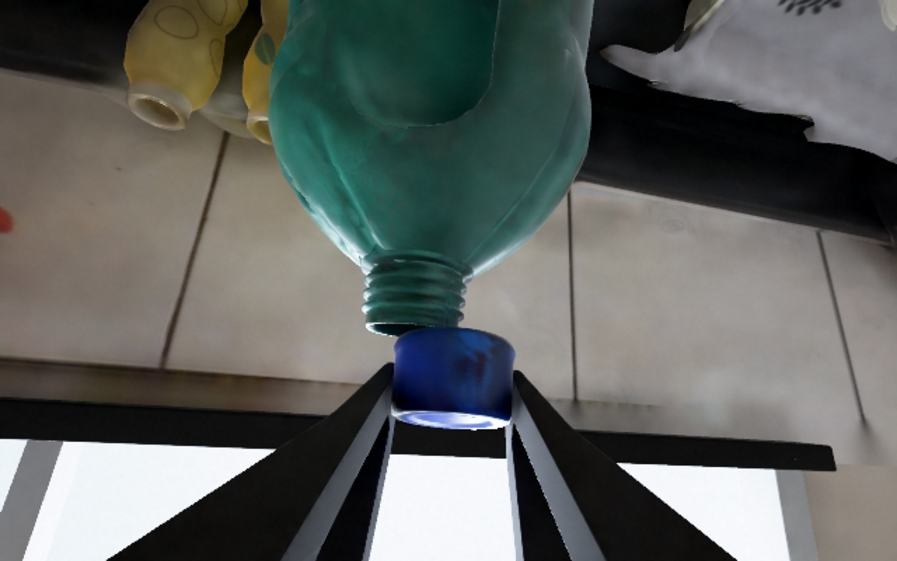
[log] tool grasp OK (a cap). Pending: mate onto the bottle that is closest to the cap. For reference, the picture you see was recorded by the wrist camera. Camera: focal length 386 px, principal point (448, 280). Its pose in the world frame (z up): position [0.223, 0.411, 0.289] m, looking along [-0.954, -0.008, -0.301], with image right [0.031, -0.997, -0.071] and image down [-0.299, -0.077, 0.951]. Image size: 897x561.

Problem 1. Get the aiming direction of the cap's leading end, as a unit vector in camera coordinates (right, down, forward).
[0.06, -0.88, 0.46]
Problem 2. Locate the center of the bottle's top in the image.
(411, 331)
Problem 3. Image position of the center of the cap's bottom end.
(454, 347)
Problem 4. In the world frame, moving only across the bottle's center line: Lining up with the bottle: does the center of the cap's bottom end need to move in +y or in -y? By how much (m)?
+y, 0.013 m
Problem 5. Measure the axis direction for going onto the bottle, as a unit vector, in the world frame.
[0.00, 0.00, -1.00]
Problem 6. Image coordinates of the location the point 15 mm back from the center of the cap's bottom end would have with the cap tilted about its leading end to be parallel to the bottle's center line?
(451, 402)
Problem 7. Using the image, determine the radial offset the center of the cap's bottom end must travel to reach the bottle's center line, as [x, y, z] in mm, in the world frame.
[-1.1, 13.1, 0.0]
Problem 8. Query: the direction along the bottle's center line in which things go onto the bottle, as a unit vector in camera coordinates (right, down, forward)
[0.07, -0.95, 0.30]
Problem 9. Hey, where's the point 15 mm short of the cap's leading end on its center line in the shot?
(451, 401)
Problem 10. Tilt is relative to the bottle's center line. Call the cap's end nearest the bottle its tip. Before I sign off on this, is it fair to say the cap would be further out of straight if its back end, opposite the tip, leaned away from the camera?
No
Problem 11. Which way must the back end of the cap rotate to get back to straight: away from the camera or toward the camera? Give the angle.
Away from the camera, 10.2°
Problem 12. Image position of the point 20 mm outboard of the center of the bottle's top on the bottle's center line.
(404, 402)
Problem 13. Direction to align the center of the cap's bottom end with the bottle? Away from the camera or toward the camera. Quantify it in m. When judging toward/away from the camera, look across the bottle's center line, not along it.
Unclear from this view: probably between 0.001 m toward and 0.009 m away. A closer look or another angle would help.
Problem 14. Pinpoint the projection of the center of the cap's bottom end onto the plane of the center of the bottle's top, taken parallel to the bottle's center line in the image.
(455, 334)
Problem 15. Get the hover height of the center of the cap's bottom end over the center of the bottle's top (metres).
0.004 m
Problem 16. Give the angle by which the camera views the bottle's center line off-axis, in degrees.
80.5°
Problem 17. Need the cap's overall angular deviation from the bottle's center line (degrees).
10.2°
